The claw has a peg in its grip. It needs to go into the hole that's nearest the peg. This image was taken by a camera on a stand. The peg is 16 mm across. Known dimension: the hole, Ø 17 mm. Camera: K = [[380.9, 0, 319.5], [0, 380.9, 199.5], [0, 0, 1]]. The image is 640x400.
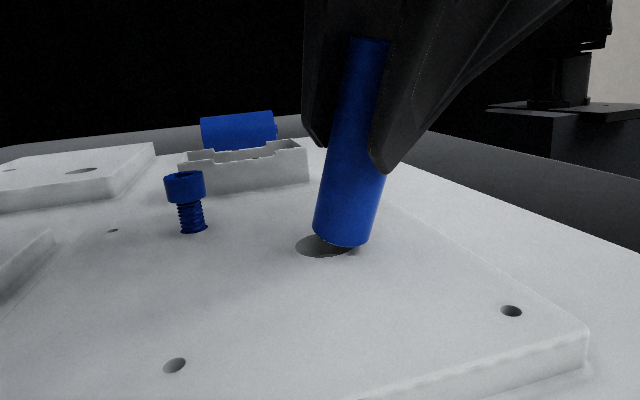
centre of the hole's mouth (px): [325, 243]
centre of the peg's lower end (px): [340, 231]
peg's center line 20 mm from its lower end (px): [356, 164]
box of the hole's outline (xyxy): [295, 231, 355, 256]
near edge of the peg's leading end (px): [340, 247]
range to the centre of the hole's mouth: 10.9 cm
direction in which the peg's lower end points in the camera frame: [-0.18, 0.88, 0.44]
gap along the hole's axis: 0.45 cm
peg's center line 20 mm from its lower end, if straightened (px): [334, 159]
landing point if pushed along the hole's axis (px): [341, 246]
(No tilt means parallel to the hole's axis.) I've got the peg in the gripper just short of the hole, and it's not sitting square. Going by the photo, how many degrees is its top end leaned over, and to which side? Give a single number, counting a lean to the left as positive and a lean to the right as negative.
-16°
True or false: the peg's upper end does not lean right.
false
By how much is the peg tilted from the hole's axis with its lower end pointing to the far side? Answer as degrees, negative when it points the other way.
10
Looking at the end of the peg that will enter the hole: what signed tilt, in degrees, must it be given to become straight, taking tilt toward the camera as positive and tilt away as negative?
10°
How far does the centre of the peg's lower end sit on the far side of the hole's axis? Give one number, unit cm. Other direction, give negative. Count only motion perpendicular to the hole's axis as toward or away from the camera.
-0.28
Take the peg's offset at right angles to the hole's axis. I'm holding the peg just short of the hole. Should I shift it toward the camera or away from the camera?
I should shift it away from the camera.
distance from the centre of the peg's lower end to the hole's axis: 0.53 cm
